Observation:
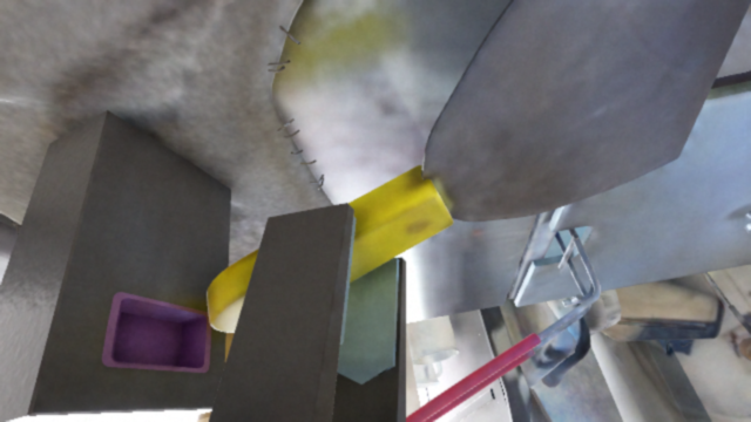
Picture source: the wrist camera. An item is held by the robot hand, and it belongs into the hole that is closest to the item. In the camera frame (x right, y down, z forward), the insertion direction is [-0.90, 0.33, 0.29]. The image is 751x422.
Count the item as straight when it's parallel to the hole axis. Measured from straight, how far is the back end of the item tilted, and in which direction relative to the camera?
6°, away from the camera

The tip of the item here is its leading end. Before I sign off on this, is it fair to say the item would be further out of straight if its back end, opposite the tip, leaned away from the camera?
Yes

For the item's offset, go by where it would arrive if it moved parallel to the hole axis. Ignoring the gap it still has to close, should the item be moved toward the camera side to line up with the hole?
Yes

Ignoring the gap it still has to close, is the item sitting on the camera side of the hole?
No

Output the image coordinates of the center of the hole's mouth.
(165, 335)

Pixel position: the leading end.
(218, 316)

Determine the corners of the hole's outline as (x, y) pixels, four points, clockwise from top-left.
(121, 296), (207, 315), (204, 368), (109, 361)

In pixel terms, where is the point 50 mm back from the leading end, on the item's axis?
(329, 255)

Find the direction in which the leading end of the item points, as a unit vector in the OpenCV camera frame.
[-0.86, 0.48, 0.16]

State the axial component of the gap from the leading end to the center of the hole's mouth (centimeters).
0.15 cm

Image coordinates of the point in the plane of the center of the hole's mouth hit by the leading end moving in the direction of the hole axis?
(215, 317)
